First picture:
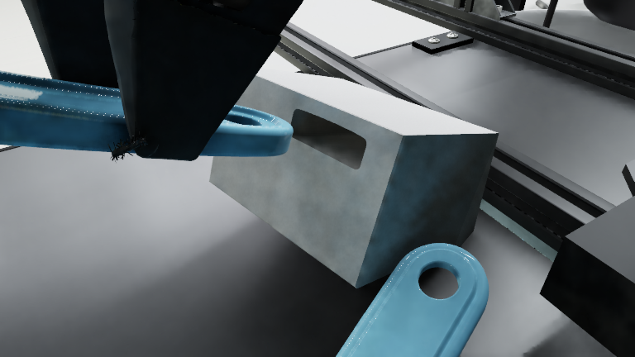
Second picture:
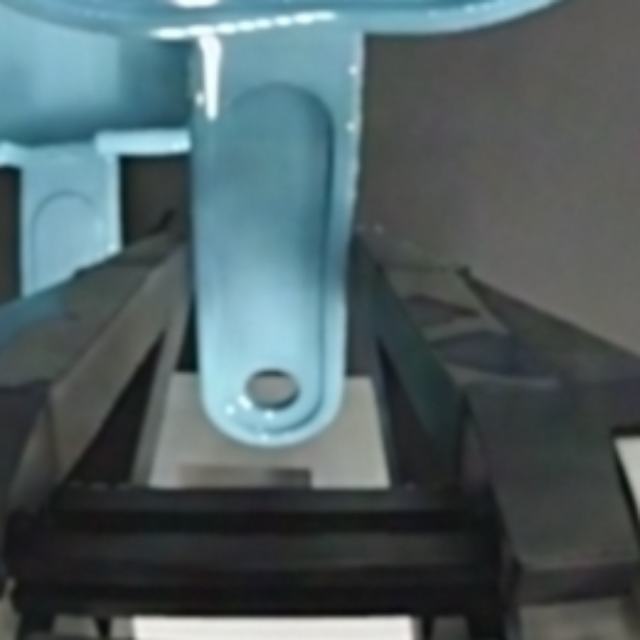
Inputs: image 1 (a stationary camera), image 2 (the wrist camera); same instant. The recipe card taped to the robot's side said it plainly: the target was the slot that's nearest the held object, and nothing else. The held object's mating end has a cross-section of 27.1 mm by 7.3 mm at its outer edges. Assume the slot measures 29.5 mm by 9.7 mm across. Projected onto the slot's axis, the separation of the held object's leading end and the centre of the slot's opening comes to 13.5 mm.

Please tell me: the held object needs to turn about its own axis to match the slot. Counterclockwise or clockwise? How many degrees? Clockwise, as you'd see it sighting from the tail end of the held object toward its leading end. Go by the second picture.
1 degree clockwise
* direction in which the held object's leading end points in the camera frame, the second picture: [-0.04, 0.82, 0.57]
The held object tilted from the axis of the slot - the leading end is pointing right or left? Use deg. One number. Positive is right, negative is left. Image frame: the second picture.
0
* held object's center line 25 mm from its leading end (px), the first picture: [199, 122]
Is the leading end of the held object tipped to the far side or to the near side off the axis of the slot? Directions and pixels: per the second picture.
far side
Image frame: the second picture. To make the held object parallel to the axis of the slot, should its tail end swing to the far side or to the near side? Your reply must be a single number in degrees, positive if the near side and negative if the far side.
-4
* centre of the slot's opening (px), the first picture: [325, 136]
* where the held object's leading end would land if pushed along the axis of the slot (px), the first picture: [312, 129]
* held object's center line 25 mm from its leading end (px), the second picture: [271, 339]
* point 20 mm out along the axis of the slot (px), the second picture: [241, 408]
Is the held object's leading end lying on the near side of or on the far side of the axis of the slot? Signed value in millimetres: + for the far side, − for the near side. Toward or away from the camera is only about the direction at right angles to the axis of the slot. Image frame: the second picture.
-0.5
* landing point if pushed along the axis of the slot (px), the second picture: [268, 483]
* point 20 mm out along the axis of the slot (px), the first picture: [273, 137]
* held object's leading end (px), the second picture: [269, 435]
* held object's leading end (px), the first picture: [278, 129]
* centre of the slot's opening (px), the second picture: [242, 481]
